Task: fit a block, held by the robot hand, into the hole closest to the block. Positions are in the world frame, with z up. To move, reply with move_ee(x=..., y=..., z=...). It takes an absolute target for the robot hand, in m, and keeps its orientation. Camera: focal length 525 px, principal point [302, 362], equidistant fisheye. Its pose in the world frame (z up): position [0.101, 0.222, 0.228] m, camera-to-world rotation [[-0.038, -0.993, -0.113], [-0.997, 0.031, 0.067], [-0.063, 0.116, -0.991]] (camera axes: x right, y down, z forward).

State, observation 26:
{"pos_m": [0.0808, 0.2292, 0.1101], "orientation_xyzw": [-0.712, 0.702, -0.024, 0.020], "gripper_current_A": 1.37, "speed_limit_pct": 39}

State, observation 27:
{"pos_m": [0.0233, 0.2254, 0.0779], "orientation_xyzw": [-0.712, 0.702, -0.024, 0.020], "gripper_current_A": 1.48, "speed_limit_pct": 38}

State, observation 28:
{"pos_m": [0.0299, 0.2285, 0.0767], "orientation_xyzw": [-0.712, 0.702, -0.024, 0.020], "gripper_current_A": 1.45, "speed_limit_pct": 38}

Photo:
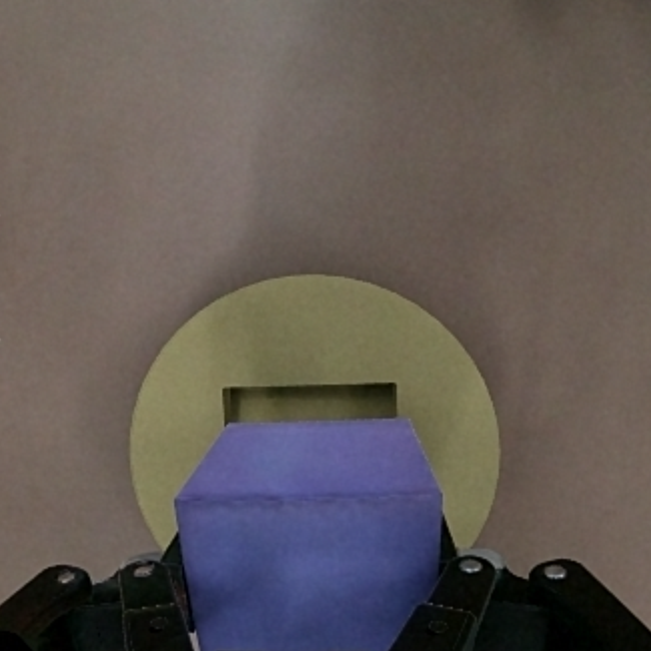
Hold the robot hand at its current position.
move_ee(x=0.0299, y=0.2285, z=0.0767)
